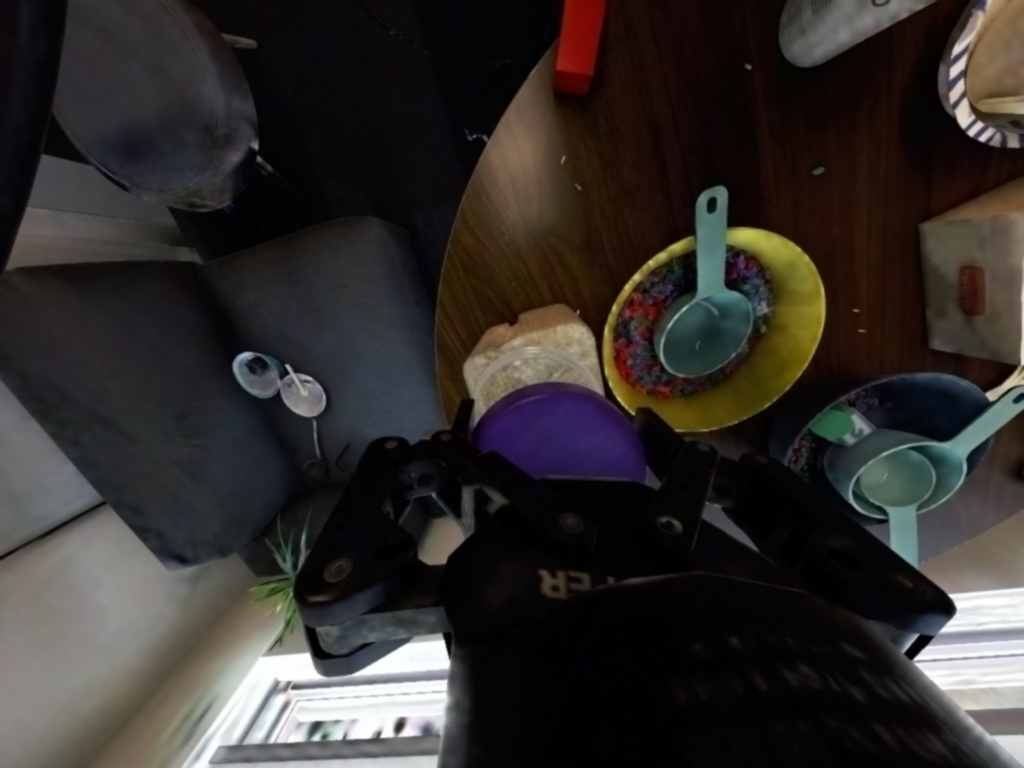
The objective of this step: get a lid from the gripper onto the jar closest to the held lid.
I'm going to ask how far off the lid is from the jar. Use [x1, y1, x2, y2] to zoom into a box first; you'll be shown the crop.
[430, 340, 710, 620]
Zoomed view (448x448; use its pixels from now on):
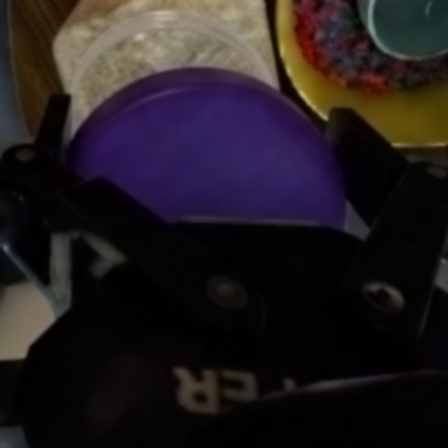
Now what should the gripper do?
Swing the lid's tail end 5.1 deg left and 4.3 deg away from the camera, pivoting on its leading end. Move the lid 6.0 mm left and 9.3 mm toward the camera. Then push it straight on.
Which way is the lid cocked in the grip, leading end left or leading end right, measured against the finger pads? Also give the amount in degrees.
right, 0.3 deg
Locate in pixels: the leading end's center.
[193, 200]
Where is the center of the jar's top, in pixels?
[171, 128]
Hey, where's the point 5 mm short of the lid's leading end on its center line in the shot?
[196, 209]
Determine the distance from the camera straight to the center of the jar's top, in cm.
19.6 cm
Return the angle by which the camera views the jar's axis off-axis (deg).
28.1 deg
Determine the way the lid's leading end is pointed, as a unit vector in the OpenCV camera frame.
[-0.02, -0.28, 0.96]
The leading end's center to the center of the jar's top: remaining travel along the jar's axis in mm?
36.0 mm
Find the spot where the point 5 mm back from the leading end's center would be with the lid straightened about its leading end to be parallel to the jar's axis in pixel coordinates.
[194, 210]
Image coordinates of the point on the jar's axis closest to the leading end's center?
[174, 178]
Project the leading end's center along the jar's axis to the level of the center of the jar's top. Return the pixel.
[188, 147]
